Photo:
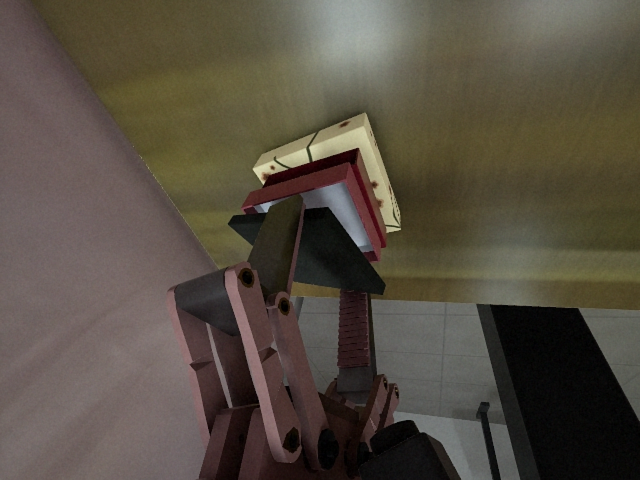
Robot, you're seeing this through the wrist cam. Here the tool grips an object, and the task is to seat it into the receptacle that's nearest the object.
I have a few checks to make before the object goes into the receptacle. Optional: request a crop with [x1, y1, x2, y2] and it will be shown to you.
[170, 20, 500, 350]
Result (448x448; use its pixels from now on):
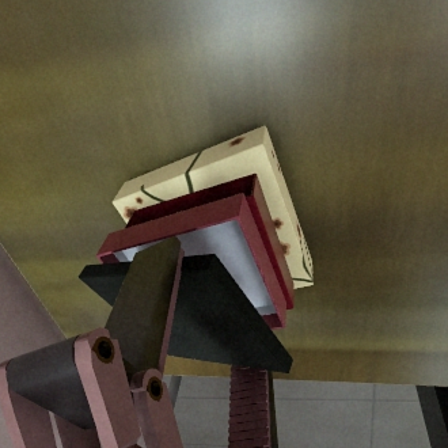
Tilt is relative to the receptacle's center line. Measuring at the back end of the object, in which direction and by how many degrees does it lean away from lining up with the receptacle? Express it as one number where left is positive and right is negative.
+10°
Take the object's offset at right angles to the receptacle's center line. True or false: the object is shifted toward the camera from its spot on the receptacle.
True
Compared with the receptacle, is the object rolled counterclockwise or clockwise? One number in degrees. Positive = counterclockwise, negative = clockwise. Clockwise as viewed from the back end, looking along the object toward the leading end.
5
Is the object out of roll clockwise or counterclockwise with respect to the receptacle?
counterclockwise
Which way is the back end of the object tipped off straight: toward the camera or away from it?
The back end is tipped away from the camera.
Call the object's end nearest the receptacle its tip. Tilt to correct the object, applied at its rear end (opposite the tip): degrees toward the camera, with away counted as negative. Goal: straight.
16°
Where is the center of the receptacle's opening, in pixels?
[194, 293]
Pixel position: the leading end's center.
[189, 311]
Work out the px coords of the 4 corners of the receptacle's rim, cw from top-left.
[98, 256], [237, 218], [283, 327], [164, 343]
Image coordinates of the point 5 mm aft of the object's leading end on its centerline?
[184, 320]
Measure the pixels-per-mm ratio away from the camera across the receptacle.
1.2
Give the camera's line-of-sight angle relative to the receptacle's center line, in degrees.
47°
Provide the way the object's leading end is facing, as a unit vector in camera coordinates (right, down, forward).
[0.38, -0.81, 0.45]
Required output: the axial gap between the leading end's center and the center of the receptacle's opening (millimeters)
29.2 mm
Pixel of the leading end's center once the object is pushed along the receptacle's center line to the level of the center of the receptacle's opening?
[199, 271]
